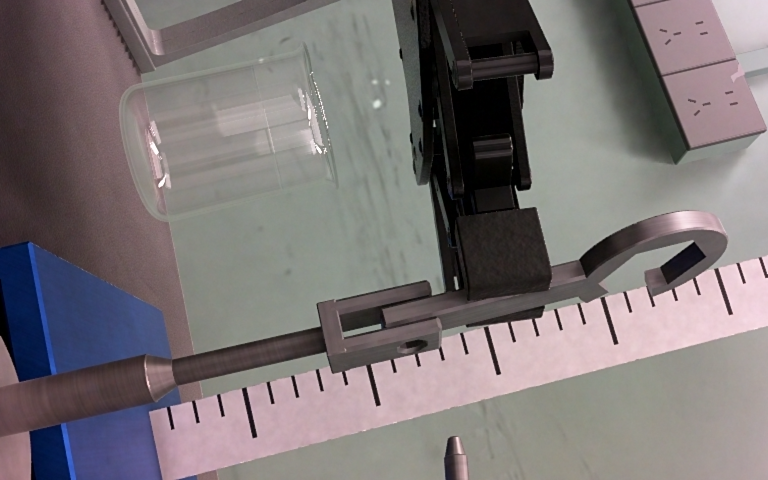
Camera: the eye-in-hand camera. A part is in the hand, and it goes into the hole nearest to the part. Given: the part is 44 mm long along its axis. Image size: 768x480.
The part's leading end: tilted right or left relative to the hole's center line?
Right
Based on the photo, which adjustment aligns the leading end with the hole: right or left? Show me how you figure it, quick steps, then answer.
Leading end at [454, 437], hole at [412, 346]
Gap along the axis ≈ 22.3 mm
Pushed straight in, it lands at [428, 342]
Its miss has a component of 16.6 px right
Scale that way ≈ 4.46 px/mm
Offset = 16.6 / 4.46 = 3.7 mm
Final answer: Left
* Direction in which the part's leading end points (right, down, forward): [-0.04, -0.89, 0.46]
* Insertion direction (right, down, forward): [-0.22, -0.85, 0.48]
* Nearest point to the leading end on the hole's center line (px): [437, 441]
